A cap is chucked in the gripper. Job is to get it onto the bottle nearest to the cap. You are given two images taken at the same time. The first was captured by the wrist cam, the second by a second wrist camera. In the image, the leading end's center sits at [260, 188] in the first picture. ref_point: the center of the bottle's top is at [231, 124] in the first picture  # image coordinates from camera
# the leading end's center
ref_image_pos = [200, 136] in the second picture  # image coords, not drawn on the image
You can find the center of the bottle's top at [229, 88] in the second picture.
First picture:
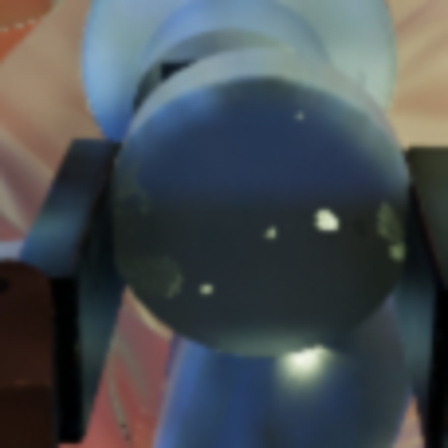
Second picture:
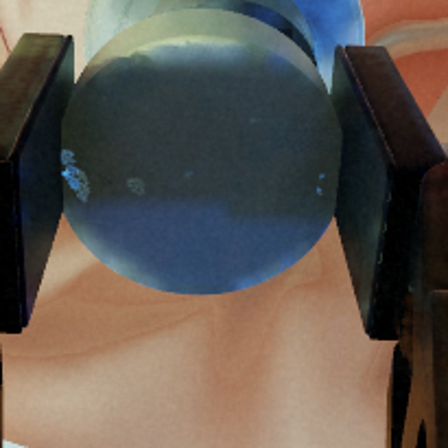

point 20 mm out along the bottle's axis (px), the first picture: [224, 185]
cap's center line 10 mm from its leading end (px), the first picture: [258, 221]
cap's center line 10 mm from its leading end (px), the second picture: [200, 170]
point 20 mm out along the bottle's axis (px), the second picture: [233, 137]
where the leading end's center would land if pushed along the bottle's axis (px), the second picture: [200, 86]
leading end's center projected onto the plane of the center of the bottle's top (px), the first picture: [262, 126]

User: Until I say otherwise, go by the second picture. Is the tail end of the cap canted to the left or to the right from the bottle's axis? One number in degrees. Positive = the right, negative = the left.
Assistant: 0

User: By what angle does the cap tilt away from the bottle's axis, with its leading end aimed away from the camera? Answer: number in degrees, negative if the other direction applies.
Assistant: -3

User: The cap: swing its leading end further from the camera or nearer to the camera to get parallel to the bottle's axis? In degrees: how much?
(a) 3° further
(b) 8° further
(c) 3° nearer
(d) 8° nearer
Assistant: a

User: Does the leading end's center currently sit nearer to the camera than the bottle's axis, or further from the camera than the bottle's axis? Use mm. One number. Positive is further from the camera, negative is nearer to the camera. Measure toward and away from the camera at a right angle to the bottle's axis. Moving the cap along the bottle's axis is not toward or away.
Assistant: -0.6

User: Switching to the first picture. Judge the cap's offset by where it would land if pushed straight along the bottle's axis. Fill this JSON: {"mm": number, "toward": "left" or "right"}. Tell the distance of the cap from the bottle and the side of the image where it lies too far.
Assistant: {"mm": 4.8, "toward": "right"}
